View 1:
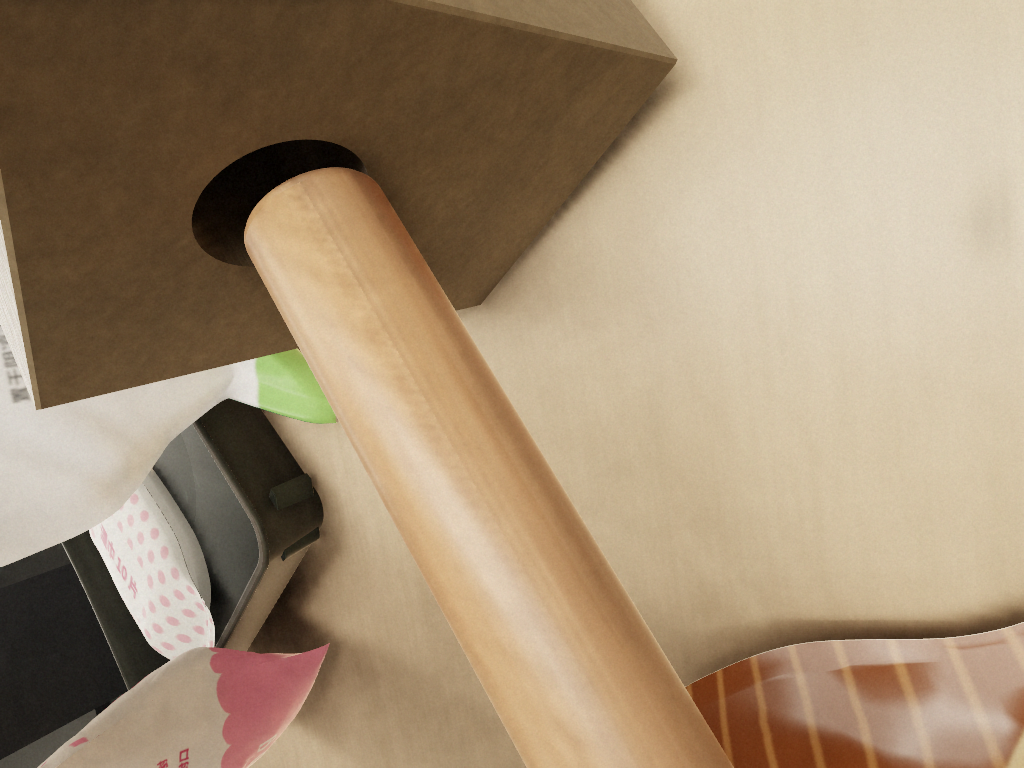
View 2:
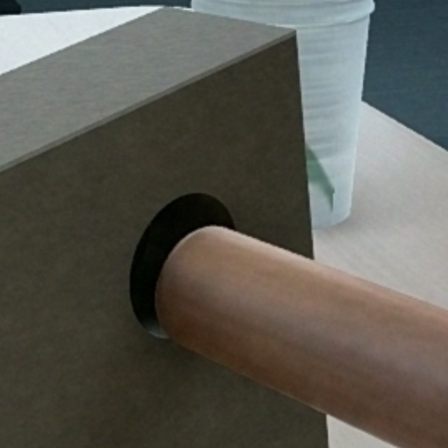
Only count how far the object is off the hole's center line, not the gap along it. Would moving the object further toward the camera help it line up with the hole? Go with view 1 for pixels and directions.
Yes

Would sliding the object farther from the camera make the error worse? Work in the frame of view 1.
Yes

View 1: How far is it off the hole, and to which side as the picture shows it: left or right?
3 mm to the right

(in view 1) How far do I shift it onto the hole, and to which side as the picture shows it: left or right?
3 mm to the left
